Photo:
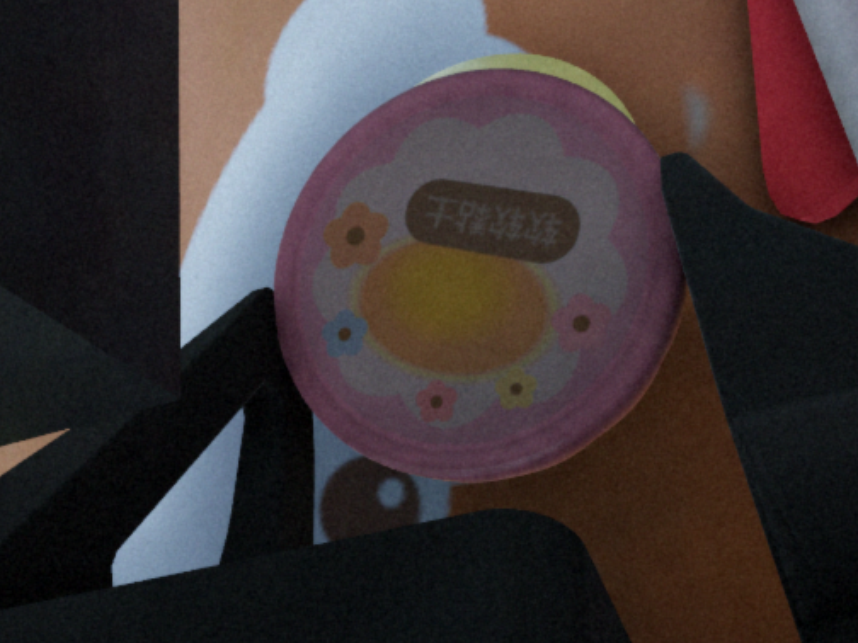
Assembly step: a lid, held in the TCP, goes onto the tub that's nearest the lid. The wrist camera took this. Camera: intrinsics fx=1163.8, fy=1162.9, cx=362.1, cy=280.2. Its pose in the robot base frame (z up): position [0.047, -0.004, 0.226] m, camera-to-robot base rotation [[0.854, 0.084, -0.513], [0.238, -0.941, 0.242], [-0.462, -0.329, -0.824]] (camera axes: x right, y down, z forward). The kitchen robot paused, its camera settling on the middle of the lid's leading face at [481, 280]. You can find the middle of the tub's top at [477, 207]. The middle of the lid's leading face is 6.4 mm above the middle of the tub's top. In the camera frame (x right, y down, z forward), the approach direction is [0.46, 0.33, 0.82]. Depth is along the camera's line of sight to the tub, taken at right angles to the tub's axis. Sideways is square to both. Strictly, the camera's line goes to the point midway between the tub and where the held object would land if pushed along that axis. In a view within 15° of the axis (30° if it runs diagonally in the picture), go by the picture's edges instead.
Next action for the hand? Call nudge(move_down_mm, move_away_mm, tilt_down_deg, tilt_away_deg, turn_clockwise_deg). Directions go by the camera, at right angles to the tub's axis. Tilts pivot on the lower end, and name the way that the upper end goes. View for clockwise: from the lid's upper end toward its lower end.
nudge(-7.3, 12.9, 1, 4, 0)
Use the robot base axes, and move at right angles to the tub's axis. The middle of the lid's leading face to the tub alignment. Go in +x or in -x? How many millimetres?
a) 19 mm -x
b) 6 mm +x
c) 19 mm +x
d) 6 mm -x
d
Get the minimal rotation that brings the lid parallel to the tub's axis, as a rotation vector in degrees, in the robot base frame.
[-1, -4, 0]
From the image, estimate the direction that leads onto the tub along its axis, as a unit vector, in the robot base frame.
[0.00, 0.00, -1.00]
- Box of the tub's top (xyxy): [326, 52, 649, 374]
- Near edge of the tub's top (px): [595, 314]
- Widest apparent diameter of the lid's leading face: 408 px
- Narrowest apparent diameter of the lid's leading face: 366 px
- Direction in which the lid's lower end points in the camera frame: [0.41, 0.30, 0.86]
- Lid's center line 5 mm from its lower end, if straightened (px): [467, 268]
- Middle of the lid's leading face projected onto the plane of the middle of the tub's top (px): [498, 294]
